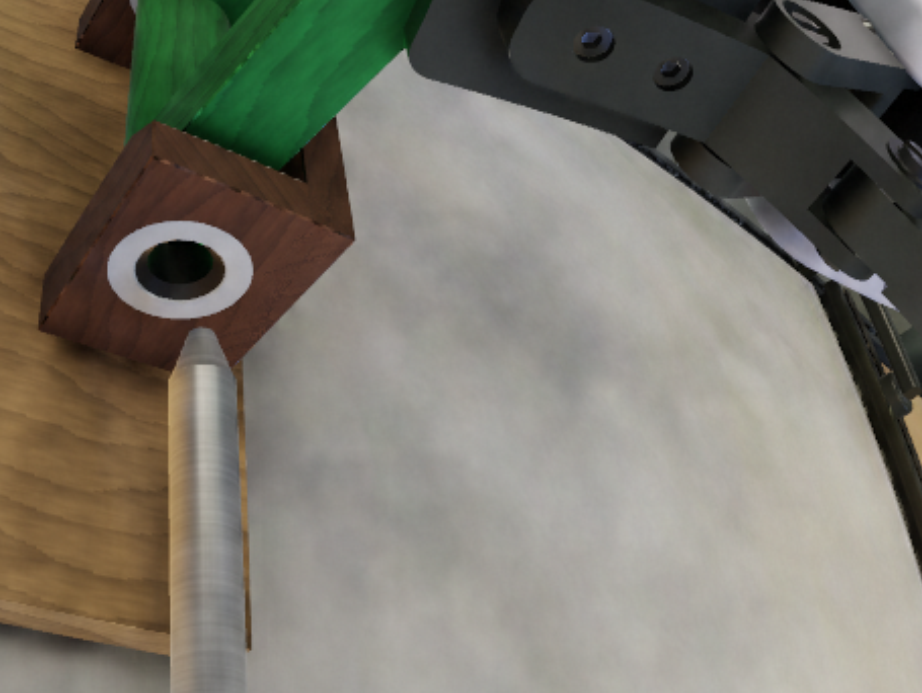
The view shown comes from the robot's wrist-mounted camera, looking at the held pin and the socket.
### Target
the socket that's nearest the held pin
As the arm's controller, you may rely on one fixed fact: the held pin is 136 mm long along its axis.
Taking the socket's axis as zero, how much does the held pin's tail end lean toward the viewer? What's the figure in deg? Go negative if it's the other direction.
-5
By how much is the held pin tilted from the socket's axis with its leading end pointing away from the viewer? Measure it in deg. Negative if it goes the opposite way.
-5
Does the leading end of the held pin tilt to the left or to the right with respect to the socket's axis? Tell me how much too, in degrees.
left, 1°
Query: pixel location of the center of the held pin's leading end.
[201, 333]
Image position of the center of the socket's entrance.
[179, 271]
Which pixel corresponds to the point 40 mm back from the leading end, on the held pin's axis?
[207, 615]
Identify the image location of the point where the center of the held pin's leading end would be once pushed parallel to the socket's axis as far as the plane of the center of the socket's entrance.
[200, 271]
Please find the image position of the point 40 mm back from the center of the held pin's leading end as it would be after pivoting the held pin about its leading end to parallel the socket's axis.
[203, 604]
